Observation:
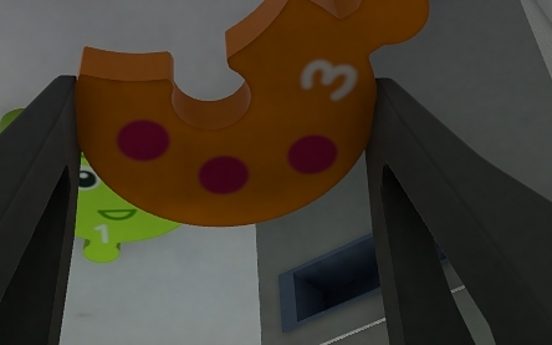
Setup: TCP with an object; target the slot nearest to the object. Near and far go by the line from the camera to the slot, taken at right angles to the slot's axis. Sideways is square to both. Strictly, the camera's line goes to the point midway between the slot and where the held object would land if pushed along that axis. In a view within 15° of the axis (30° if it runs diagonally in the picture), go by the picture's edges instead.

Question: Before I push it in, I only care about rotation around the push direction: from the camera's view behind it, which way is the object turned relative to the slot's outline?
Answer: Counterclockwise
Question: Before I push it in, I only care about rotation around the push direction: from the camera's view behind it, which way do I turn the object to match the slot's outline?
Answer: Clockwise
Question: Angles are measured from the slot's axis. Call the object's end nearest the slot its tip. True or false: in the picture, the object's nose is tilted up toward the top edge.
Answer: False
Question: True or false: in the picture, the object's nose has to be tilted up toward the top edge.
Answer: True
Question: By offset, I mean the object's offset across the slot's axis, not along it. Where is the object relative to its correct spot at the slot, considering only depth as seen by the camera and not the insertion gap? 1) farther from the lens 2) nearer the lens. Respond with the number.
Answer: 2
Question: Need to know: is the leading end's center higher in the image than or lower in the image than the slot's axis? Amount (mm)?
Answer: 0.2 mm lower
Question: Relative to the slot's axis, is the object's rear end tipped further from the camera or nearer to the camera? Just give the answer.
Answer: further
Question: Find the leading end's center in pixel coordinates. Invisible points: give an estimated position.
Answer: x=302, y=190
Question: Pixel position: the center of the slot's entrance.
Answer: x=386, y=256
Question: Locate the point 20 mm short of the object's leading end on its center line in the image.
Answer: x=242, y=119
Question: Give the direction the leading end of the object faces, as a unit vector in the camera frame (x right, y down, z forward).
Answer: [0.52, 0.69, 0.51]
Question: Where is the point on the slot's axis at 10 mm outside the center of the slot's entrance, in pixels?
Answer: x=359, y=235
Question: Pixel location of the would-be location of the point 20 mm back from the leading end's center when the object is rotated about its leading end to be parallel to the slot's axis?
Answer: x=234, y=135
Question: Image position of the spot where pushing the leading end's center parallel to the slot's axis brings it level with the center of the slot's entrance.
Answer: x=390, y=261
